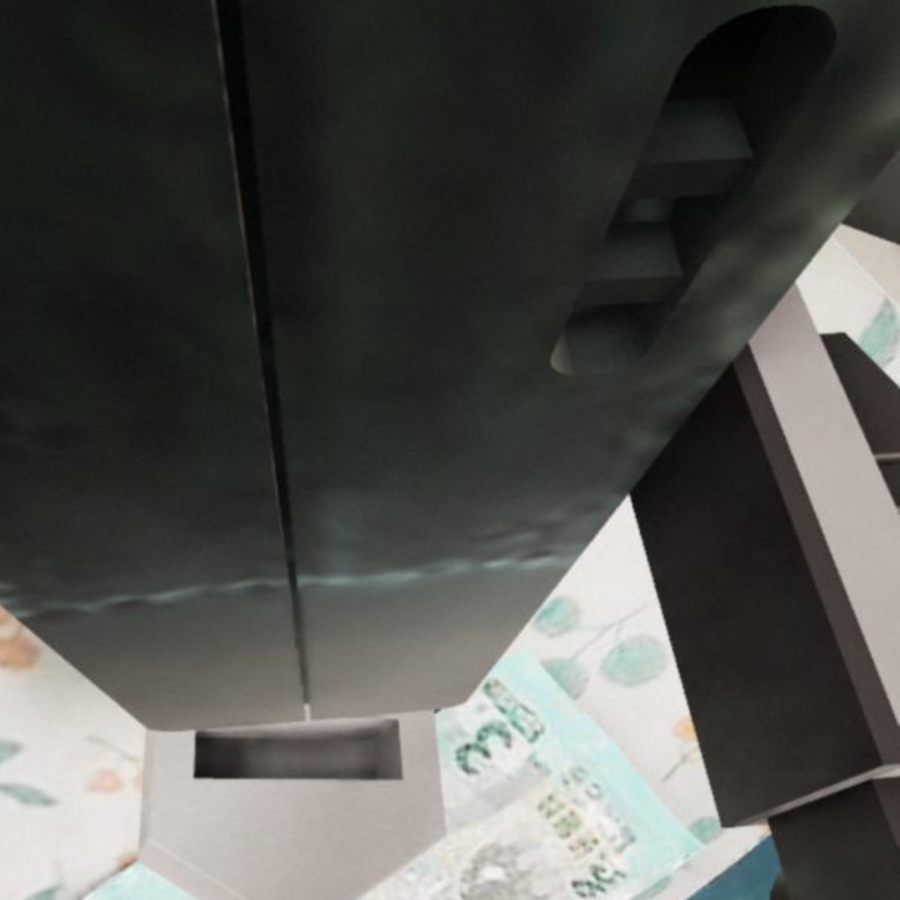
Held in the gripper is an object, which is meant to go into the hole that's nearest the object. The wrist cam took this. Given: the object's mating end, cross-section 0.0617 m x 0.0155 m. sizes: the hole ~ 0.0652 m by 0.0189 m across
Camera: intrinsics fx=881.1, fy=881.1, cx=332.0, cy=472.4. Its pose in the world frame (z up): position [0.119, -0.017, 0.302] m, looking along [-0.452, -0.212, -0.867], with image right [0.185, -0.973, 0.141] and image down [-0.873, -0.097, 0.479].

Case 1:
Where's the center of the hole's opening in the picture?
[300, 747]
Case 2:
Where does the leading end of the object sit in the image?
[305, 681]
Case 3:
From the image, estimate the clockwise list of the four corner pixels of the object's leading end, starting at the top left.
[166, 655], [437, 633], [447, 709], [166, 732]
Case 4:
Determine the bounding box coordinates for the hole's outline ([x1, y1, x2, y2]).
[193, 714, 403, 780]
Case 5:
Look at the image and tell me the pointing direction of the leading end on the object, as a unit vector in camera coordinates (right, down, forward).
[-0.01, 0.42, 0.91]
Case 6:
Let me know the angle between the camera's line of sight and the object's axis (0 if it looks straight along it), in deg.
12
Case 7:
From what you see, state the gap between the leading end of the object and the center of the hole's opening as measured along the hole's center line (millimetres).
101
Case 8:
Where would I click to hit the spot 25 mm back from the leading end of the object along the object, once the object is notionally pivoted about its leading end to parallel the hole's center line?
[334, 640]
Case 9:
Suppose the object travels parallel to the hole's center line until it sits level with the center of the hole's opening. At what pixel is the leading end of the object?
[235, 783]
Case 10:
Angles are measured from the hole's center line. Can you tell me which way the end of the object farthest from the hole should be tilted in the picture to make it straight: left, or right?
Right
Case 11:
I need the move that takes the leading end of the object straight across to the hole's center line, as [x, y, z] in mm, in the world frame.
[5.7, -19.8, -9.4]
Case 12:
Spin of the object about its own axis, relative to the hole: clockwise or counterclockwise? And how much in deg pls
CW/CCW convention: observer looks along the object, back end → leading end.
3 deg counterclockwise
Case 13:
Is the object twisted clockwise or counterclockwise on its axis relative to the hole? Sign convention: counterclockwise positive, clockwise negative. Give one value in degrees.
3
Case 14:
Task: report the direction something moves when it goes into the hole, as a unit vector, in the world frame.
[-0.85, 0.00, -0.52]
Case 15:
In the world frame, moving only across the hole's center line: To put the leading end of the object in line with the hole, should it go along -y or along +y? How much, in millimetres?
20 mm -y
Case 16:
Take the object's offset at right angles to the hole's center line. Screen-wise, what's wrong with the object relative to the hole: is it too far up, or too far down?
It's too far down on the screen.
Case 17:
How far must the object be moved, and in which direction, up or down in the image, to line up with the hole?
12 mm up
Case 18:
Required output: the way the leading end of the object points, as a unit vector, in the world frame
[-0.78, -0.23, -0.59]
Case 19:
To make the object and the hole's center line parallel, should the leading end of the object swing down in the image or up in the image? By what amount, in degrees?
6 deg down
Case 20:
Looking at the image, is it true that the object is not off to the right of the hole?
Yes
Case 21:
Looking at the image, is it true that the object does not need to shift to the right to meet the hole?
No
